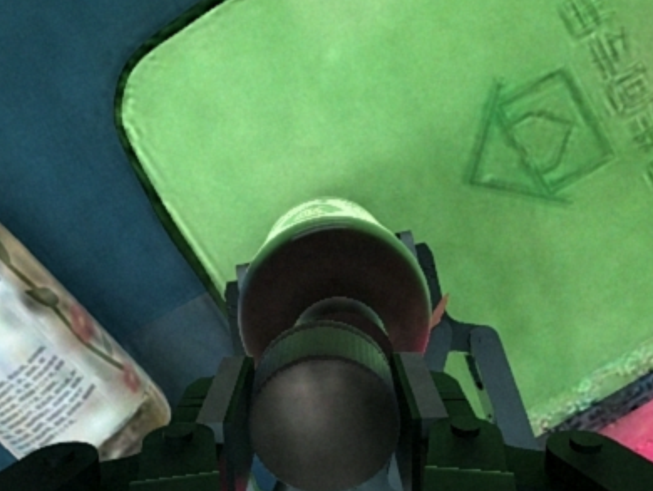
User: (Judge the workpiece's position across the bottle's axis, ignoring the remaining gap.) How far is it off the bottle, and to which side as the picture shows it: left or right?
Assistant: 5.2 mm to the left
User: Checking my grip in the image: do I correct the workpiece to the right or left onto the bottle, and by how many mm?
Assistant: Right, 5.2 mm
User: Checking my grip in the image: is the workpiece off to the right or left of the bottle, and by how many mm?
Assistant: Left, 5.2 mm
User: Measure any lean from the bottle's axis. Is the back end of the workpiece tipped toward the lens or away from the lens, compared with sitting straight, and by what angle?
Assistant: Away from the lens, 5.9°
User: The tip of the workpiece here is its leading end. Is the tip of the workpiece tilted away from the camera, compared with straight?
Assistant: No
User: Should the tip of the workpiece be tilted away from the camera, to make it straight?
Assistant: Yes
